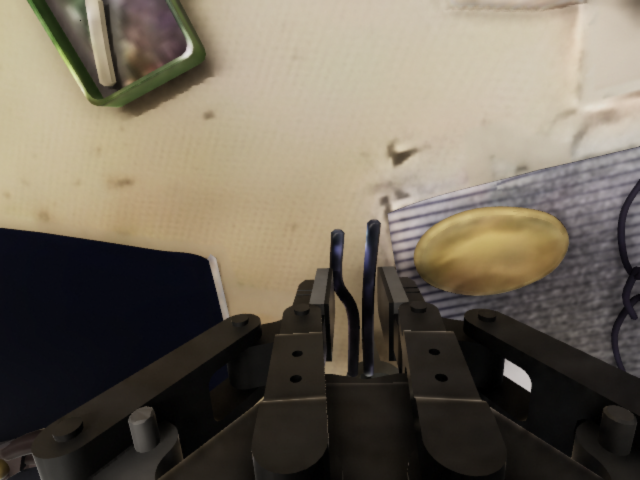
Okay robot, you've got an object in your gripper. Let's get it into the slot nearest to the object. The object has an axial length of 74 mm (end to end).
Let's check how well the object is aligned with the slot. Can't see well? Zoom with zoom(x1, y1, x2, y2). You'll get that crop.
zoom(300, 290, 420, 410)
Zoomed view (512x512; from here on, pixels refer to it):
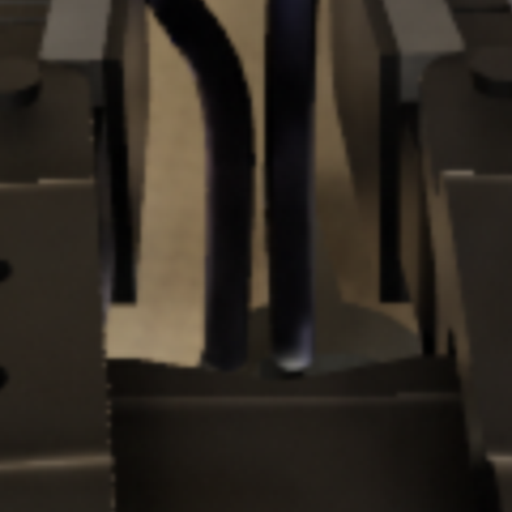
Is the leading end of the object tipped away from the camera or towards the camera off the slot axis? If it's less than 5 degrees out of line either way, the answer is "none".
none
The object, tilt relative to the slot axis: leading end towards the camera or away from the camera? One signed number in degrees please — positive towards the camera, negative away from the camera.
+1
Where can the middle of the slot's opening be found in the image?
[319, 373]
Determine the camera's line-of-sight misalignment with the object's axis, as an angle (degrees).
53
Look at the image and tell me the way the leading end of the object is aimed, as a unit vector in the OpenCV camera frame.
[0.01, 0.96, 0.29]
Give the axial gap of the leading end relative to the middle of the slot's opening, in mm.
1.6
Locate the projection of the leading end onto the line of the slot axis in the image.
[319, 360]
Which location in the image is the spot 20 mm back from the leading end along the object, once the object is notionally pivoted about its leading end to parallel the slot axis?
[257, 206]
